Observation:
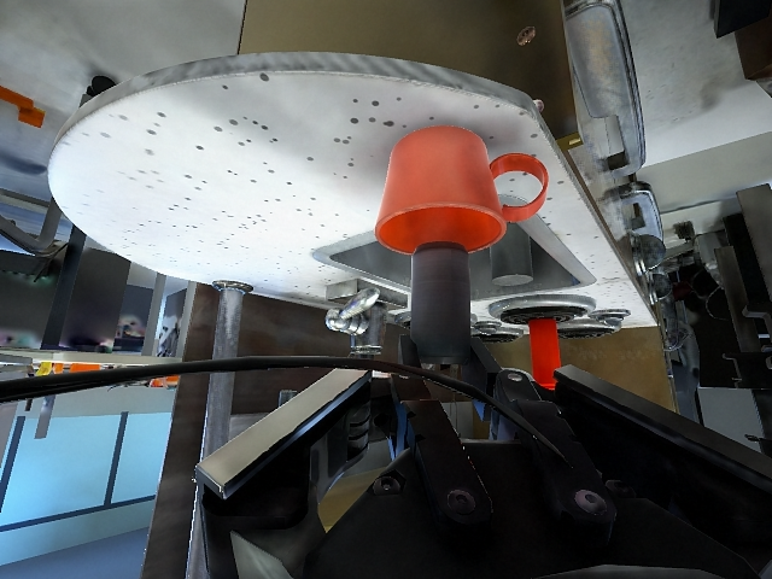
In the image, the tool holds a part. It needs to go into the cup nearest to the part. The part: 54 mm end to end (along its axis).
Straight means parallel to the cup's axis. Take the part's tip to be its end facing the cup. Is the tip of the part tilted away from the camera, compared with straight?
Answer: No
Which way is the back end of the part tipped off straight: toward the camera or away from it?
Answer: The back end is tipped away from the camera.
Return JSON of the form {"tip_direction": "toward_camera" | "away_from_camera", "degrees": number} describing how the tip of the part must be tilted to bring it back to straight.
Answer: {"tip_direction": "away_from_camera", "degrees": 3}
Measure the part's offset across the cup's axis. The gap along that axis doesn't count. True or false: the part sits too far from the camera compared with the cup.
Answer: True
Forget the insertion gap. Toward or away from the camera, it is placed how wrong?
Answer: Too far away from the camera
